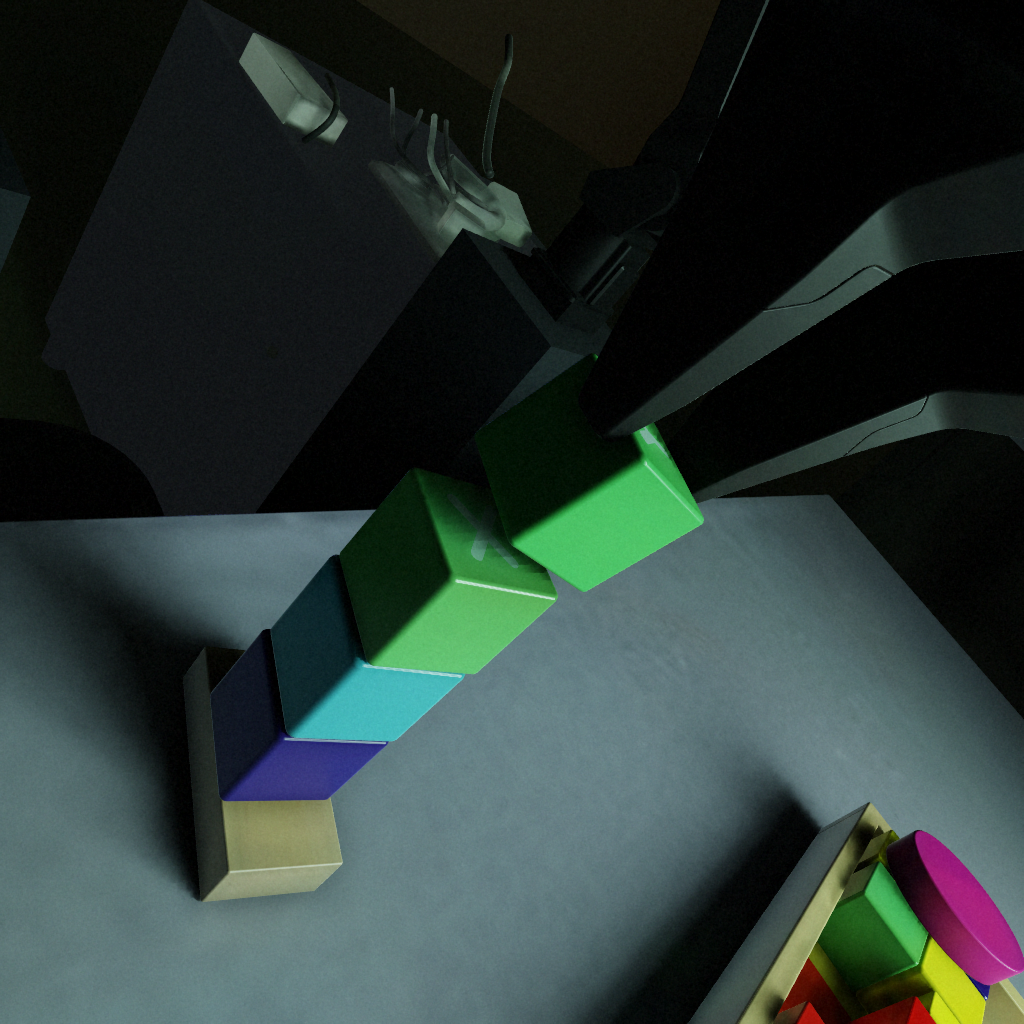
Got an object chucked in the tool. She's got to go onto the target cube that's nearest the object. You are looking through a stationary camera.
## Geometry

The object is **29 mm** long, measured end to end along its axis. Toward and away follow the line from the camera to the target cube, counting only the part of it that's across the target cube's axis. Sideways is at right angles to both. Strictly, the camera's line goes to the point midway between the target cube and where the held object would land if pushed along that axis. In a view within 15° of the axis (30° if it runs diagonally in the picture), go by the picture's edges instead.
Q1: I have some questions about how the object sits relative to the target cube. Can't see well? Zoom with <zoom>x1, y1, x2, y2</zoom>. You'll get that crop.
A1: <zoom>360, 360, 690, 690</zoom>
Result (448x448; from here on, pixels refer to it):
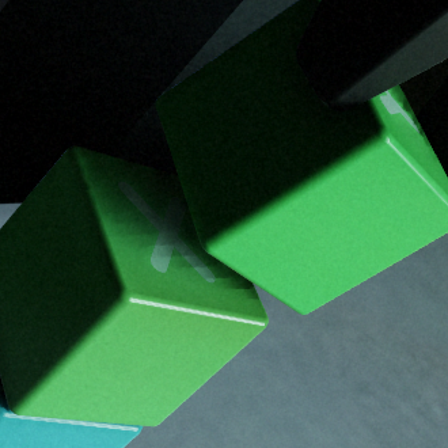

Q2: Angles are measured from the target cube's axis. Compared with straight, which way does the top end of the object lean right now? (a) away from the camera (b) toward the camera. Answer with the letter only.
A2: a

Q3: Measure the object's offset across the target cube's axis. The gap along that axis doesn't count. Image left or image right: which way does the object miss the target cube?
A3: Image right

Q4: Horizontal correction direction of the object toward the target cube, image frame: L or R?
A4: L

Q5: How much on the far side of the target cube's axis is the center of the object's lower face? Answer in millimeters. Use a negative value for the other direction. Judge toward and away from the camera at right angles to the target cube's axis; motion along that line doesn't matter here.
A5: 6.0

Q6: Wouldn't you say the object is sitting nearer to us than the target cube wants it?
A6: No

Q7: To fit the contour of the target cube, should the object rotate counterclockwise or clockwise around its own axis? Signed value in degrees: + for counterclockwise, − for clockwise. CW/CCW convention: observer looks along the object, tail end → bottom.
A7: 3

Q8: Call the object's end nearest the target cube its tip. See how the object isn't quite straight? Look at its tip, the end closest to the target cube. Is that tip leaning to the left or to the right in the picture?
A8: Left

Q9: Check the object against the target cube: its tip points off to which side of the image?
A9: Left

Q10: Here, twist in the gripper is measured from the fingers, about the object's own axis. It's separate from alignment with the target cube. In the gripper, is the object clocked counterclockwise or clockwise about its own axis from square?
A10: Clockwise
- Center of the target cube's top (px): (172, 233)
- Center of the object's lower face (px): (228, 210)
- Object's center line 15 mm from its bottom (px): (310, 157)
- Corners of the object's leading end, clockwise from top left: (149, 96), (250, 177), (304, 320), (200, 251)
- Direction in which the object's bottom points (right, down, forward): [-0.80, 0.51, 0.31]
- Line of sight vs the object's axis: 73°
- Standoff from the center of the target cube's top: 6.0 mm
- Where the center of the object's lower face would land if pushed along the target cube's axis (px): (203, 235)
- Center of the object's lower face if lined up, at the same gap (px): (197, 207)
